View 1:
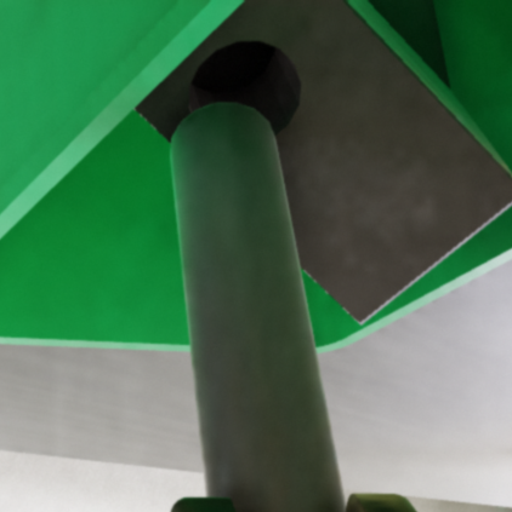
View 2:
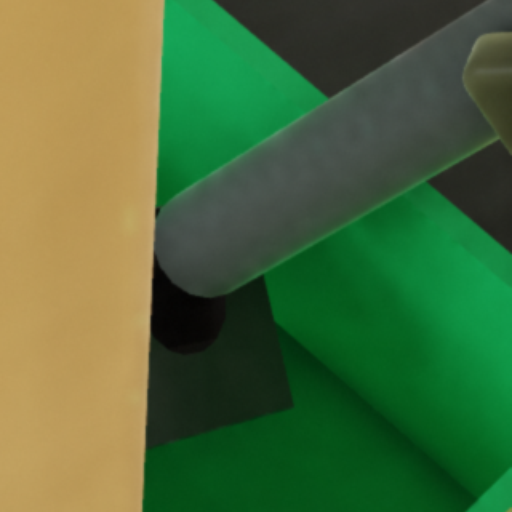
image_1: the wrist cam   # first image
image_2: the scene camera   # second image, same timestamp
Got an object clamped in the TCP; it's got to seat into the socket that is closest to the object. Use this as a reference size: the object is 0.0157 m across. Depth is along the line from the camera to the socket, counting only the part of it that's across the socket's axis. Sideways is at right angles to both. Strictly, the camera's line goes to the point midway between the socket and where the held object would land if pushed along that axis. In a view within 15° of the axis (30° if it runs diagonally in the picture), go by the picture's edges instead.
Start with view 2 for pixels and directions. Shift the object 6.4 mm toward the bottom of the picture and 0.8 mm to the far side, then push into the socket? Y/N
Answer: No. Tilt the object's back end 10° toward the bottom of the picture and 9° to the far side, pivoting on its leading end. Then make that move, and slide it straight in.

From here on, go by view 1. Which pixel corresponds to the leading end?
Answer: (221, 140)

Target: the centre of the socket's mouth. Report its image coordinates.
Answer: (244, 95)

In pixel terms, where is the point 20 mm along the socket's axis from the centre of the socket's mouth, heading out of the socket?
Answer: (264, 144)

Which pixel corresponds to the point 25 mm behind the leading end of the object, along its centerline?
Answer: (236, 245)

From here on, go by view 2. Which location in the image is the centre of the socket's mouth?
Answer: (182, 296)

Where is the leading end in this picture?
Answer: (195, 248)

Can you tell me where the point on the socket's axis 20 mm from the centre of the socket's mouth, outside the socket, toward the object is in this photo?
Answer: (276, 276)

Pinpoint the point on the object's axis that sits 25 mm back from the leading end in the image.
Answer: (285, 194)

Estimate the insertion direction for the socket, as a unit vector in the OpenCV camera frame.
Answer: [-0.63, 0.13, 0.76]

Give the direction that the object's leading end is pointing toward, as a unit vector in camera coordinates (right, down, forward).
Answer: [-0.46, 0.27, 0.85]

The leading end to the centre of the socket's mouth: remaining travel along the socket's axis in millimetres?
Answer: 5.8 mm

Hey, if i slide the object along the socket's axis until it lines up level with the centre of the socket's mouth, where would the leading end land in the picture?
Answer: (168, 254)

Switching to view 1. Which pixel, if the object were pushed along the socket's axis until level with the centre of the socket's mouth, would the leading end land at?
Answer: (216, 126)
